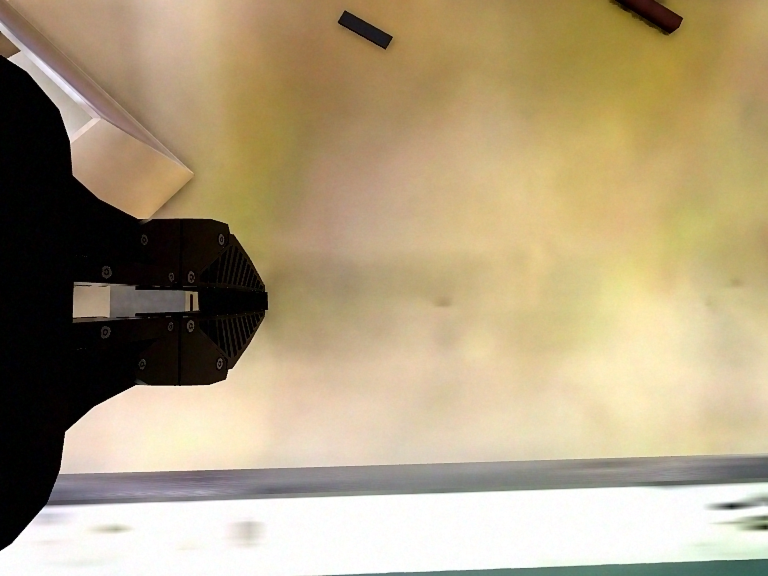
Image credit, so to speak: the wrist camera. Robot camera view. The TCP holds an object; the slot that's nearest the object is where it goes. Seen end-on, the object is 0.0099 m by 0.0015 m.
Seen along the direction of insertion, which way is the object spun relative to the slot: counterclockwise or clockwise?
It's spun counterclockwise.
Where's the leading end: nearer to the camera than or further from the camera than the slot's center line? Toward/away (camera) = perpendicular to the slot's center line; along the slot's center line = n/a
Nearer
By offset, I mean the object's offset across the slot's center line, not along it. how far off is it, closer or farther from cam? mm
closer, 2.4 mm
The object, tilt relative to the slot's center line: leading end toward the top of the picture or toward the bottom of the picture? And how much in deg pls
Up, 1°
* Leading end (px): (198, 300)
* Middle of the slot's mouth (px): (191, 305)
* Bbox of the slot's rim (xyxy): [190, 295, 192, 315]
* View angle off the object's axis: 64°
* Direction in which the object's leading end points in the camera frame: [-1.00, 0.00, -0.01]
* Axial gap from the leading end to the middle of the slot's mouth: 5.0 mm
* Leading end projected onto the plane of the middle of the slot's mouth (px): (189, 301)
